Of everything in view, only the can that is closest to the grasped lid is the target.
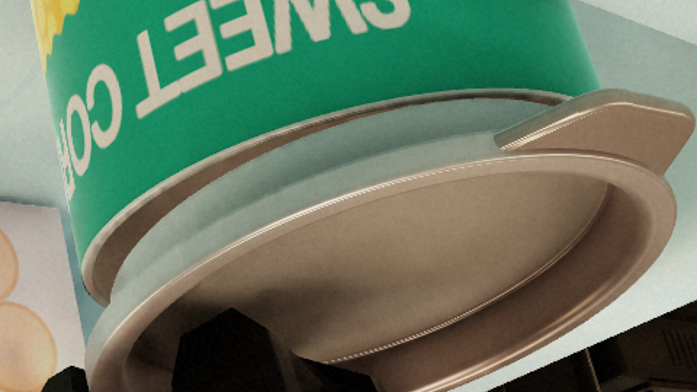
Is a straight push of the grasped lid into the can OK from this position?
No. Tilt the grasped lid's rear end 3° to the left and 5° further from the camera, pivoting on its leading end. Shift the grasped lid 3.5 mm further from the camera. Then slide it straight in.
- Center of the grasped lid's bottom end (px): (360, 250)
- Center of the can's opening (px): (352, 230)
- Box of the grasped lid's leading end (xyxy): [108, 96, 606, 362]
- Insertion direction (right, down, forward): [-0.23, -0.91, 0.36]
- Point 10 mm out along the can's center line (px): (375, 315)
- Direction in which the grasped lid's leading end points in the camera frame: [-0.27, -0.86, 0.44]
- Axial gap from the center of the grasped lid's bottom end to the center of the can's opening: 3.7 mm
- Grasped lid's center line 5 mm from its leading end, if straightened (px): (373, 294)
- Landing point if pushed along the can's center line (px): (352, 219)
